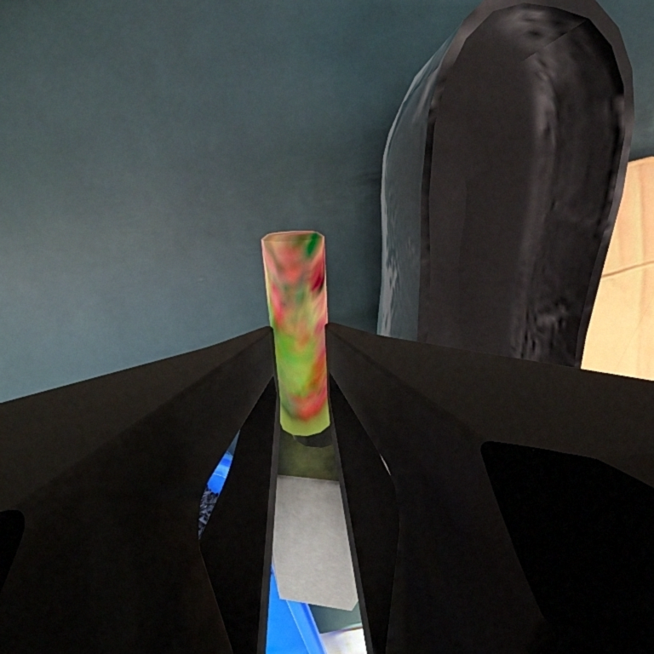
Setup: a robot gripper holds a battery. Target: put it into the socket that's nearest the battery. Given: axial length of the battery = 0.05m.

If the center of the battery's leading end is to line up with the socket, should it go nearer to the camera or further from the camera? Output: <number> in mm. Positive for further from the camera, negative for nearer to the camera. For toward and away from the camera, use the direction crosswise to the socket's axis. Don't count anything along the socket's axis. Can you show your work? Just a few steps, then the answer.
Leading end at (306, 422), socket at (319, 426)
Gap along the axis ≈ 3.3 mm
Pushed straight in, it lands at (306, 432)
Its miss has a component of 4.3 px nearer to the camera
Scale that way ≈ 2.4 px/mm
Offset = 4.3 / 2.4 = 1.8 mm
So: 1.8
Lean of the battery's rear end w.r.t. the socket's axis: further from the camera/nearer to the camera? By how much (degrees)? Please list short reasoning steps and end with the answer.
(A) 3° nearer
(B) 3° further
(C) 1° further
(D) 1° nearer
Leading end at (306, 422)
50 mm back along its center line: (292, 233)
If it were straight, that would be at (292, 234)
The difference has a component of 1.6 px further from the camera
At about 0.65 px/mm, that's 1.6 / 0.65 = 2.5 mm
Its rear end leans asin(2.5 / 50) = 3° that way, so its leading end points nearer to the camera
So: B
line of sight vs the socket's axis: 50°
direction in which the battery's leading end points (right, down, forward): [0.04, 0.94, 0.35]
